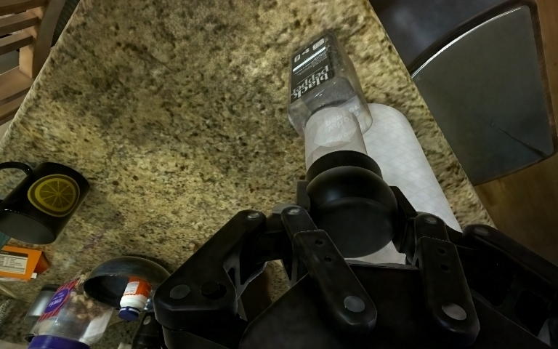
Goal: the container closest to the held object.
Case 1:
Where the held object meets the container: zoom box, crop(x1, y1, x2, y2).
crop(230, 90, 400, 260)
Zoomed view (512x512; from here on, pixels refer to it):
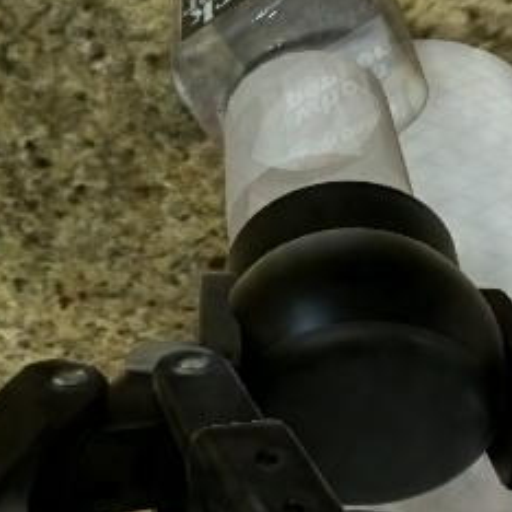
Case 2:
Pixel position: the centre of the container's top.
[320, 227]
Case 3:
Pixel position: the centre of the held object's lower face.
[338, 274]
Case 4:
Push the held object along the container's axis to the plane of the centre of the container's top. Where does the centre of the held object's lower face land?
[330, 228]
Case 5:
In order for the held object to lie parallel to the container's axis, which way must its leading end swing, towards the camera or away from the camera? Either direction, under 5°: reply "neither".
Towards
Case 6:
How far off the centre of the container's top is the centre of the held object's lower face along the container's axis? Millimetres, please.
15 mm
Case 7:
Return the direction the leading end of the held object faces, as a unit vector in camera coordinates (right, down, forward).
[0.09, -0.61, 0.79]
